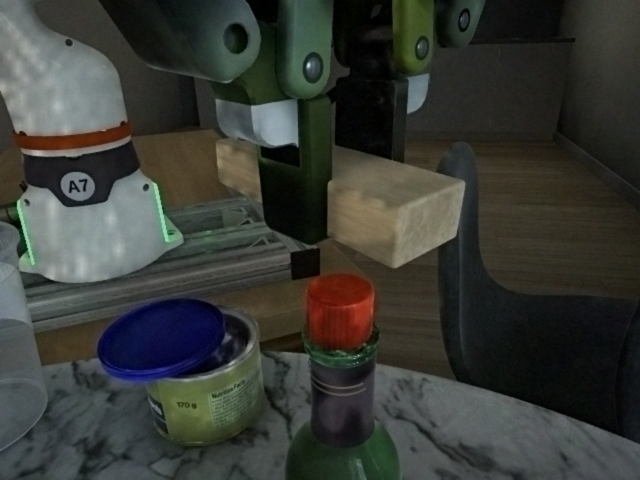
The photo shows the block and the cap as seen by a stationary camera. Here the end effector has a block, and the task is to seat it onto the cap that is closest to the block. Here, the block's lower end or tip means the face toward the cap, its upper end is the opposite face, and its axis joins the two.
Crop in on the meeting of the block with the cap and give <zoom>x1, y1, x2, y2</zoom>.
<zoom>220, 130, 530, 440</zoom>
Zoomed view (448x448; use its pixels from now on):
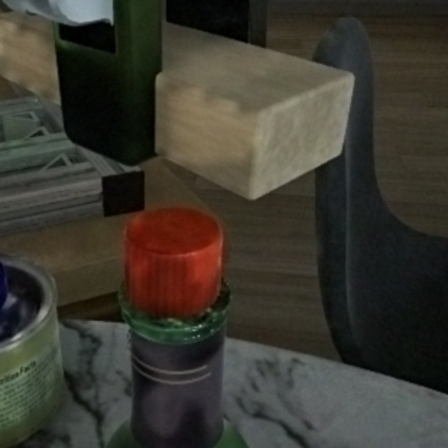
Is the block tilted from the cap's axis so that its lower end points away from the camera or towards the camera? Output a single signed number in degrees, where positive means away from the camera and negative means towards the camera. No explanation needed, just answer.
2.7
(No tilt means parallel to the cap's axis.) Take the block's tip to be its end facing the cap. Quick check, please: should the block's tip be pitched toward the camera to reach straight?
Yes
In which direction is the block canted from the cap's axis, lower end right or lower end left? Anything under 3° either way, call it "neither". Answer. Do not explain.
neither
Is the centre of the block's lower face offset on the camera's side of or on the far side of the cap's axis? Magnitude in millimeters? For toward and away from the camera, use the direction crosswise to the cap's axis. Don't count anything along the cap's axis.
Camera's side, 6.0 mm
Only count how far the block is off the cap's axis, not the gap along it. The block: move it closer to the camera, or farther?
Farther
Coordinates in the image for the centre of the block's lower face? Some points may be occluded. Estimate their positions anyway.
[149, 114]
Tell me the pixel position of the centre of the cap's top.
[173, 228]
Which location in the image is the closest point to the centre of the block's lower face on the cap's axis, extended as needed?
[172, 104]
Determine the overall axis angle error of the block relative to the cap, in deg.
2.9°
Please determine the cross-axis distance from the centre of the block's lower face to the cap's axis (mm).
7.8 mm
